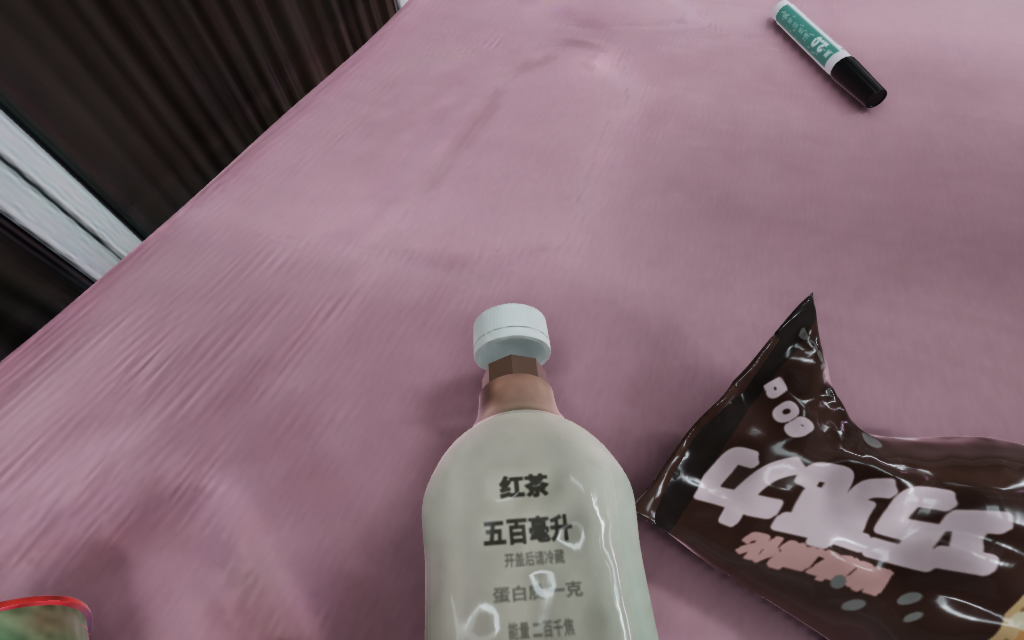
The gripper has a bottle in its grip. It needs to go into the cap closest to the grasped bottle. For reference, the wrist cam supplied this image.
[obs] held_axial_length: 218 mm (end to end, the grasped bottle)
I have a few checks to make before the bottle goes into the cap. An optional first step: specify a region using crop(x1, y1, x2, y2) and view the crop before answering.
crop(400, 310, 710, 620)
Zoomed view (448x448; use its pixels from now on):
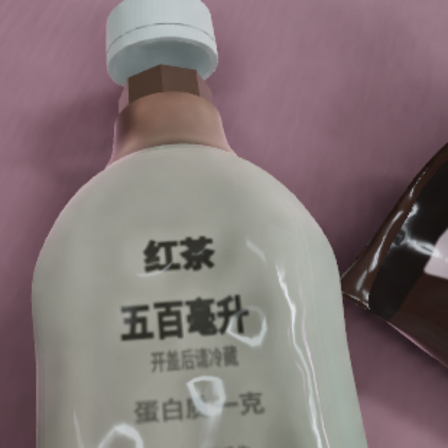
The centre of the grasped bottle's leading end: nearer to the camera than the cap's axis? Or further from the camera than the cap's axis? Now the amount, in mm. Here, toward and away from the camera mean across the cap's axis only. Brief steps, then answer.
Leading end at x=165, y=96, cap at x=162, y=67
Gap along the axis ≈ 7.1 mm
Pushed straight in, it lands at x=163, y=73
Its miss has a component of 6.6 px further from the camera
Scale that way ≈ 1.78 px/mm
Offset = 6.6 / 1.78 = 3.7 mm
Final answer: 3.7 mm further
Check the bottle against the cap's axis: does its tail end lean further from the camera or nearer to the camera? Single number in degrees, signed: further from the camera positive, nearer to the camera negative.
-14
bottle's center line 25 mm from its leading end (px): x=172, y=172
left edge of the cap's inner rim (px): x=114, y=71
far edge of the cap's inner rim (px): x=164, y=90
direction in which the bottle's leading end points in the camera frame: [-0.07, -0.66, 0.75]
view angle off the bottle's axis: 49°
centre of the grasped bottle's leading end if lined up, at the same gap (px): x=164, y=89
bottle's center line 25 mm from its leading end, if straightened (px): x=172, y=183
